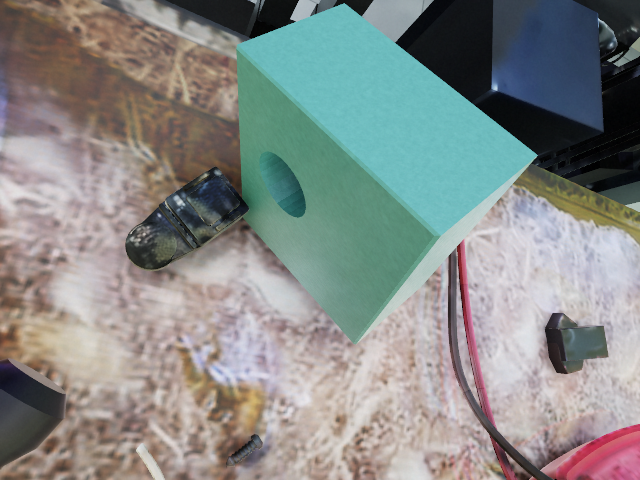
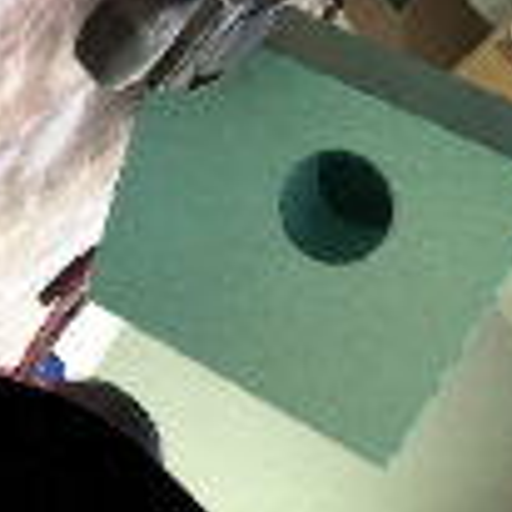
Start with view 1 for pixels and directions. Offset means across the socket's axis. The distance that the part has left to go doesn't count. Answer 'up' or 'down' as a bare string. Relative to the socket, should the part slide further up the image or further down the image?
up
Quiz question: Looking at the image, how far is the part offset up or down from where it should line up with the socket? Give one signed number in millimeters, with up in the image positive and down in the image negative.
-8 mm
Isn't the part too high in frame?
No
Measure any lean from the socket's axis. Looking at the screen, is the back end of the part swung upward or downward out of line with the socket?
downward
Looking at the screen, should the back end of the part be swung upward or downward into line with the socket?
upward
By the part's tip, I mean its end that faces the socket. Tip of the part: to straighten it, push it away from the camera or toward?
Toward
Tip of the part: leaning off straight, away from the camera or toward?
Away
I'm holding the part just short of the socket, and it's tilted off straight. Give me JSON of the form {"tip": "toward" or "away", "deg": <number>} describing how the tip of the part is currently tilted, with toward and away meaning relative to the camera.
{"tip": "away", "deg": 6.6}
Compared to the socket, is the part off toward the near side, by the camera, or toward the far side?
Toward the near side, 2 mm.
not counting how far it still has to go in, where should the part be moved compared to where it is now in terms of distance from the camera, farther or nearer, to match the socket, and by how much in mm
farther, 2 mm
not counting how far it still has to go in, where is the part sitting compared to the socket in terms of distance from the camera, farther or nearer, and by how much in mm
nearer, 2 mm
